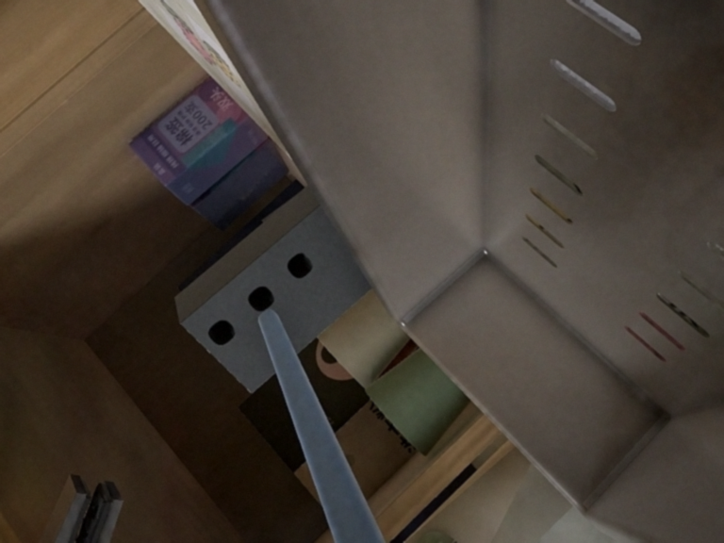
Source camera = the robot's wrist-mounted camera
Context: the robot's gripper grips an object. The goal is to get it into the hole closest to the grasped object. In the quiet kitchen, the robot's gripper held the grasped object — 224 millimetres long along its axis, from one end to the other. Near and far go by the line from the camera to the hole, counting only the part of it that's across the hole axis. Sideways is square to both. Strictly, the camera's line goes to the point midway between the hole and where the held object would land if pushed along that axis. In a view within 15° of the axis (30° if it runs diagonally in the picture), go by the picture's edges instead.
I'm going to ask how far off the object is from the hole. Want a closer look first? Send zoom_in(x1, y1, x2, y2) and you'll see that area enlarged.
zoom_in(200, 260, 340, 400)
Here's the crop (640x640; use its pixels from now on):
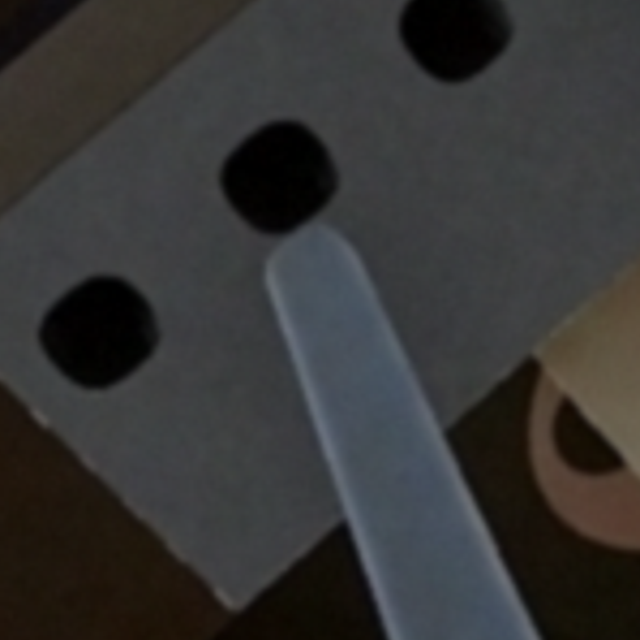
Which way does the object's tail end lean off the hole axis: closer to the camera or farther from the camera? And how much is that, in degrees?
3° farther
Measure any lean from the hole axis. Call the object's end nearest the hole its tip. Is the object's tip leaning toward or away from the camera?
It's leaning toward the camera.
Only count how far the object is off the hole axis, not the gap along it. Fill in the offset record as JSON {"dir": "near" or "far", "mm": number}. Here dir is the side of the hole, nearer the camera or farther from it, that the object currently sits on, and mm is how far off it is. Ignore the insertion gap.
{"dir": "near", "mm": 4.0}
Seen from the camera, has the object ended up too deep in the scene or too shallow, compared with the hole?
Too shallow
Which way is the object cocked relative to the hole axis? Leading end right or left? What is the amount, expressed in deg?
4° right
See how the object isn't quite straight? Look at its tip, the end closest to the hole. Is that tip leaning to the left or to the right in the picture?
Right
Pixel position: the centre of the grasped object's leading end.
(310, 262)
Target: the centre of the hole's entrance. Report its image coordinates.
(280, 178)
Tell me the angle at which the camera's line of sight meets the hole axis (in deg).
21
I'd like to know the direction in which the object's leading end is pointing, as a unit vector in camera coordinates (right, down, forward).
[-0.31, -0.35, 0.89]
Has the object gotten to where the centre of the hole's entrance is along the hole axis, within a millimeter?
No
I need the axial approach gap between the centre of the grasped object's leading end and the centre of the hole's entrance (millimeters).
24.1
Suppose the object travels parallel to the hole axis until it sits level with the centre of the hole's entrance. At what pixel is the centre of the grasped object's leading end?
(235, 135)
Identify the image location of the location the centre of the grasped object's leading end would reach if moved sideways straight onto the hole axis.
(359, 308)
